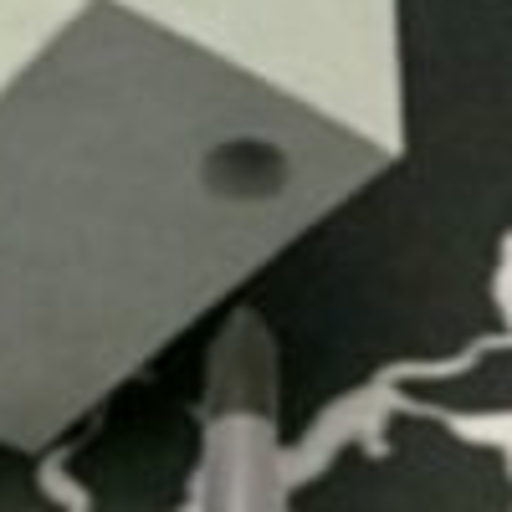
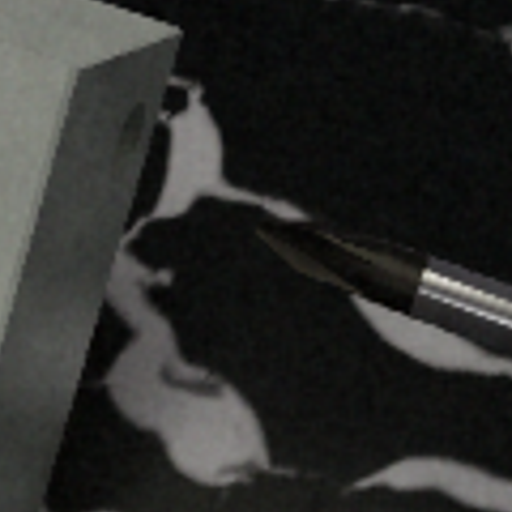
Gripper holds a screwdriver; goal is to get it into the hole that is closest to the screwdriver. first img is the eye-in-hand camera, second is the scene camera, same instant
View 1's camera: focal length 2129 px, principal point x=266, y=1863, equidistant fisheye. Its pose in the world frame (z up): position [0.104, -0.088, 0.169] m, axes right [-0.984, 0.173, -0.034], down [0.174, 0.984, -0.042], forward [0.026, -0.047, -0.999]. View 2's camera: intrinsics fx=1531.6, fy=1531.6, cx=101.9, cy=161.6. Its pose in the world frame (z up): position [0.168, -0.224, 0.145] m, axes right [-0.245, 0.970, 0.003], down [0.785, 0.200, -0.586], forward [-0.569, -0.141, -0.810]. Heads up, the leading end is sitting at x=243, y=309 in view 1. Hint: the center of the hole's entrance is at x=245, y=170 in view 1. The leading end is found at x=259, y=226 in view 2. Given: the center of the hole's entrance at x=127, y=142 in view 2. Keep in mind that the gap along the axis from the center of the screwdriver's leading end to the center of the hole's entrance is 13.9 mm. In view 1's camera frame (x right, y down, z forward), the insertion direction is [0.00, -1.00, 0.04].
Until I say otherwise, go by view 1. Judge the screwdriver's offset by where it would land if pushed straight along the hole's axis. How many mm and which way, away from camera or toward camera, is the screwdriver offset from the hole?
5 mm away from the camera.
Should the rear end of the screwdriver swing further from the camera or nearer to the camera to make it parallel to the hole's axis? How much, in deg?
0 deg
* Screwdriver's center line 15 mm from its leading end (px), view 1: x=240, y=427
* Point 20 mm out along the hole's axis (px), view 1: x=244, y=317
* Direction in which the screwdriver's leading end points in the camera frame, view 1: [0.01, -1.00, 0.05]
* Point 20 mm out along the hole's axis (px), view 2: x=328, y=214
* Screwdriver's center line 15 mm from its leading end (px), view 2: x=409, y=282
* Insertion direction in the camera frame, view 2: [-0.91, -0.33, 0.24]
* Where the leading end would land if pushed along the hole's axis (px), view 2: x=125, y=177
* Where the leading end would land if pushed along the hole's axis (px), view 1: x=244, y=210
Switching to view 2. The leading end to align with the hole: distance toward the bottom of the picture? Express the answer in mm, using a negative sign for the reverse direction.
-3
